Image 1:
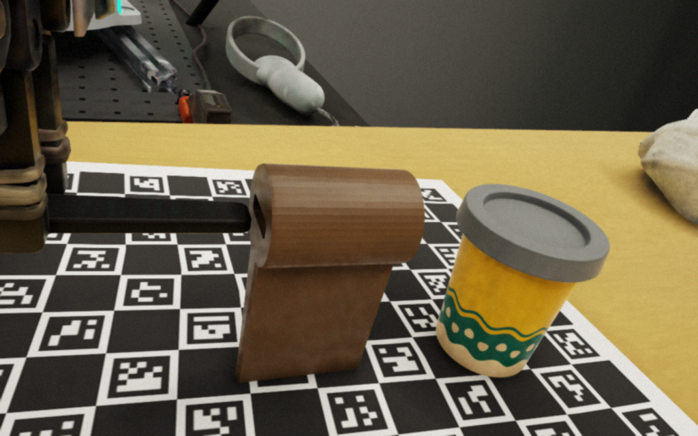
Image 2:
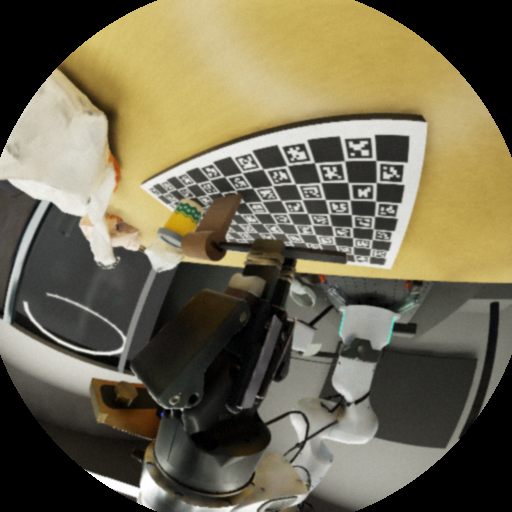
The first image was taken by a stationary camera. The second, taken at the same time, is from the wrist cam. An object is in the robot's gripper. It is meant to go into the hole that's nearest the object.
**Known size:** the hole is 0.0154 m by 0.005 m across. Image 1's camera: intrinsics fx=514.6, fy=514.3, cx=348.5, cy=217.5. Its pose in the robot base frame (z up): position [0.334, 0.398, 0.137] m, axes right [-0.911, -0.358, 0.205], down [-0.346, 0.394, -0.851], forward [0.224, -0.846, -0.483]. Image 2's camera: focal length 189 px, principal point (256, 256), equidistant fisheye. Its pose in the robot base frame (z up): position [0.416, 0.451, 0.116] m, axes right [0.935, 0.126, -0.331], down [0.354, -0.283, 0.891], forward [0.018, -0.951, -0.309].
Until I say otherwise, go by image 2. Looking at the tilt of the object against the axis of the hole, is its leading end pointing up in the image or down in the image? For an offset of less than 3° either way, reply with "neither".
neither
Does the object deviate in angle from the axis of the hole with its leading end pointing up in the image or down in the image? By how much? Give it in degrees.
up, 1.1°
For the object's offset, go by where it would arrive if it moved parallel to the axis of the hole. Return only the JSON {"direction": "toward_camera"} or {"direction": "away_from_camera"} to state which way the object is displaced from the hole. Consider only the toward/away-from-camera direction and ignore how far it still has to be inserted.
{"direction": "away_from_camera"}
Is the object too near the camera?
No
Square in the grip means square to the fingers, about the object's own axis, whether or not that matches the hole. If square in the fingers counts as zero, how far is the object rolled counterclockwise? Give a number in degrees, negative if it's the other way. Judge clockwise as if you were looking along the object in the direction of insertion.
5.5
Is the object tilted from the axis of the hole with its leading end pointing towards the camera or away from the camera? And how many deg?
towards, 0.1°
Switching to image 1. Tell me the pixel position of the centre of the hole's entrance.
(259, 215)
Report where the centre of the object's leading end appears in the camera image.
(249, 217)
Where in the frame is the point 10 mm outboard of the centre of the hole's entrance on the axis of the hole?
(218, 215)
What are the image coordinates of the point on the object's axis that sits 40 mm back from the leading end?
(76, 213)
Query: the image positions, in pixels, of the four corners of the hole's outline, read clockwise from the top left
(255, 191), (266, 224), (263, 241), (252, 208)
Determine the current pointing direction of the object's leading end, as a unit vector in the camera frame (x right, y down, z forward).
[0.92, 0.02, 0.39]
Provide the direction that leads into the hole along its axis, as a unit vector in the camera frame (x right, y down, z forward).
[0.92, 0.00, 0.39]
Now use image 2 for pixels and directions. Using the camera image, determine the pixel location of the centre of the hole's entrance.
(216, 246)
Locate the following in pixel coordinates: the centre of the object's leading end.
(222, 245)
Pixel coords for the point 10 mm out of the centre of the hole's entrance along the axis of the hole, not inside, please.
(224, 246)
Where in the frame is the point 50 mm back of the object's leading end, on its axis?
(269, 250)
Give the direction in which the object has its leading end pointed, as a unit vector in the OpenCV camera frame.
[-0.79, -0.10, 0.61]
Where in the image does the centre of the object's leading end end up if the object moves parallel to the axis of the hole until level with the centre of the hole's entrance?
(221, 245)
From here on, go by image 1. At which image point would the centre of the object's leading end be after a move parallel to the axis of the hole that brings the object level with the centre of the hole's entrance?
(255, 217)
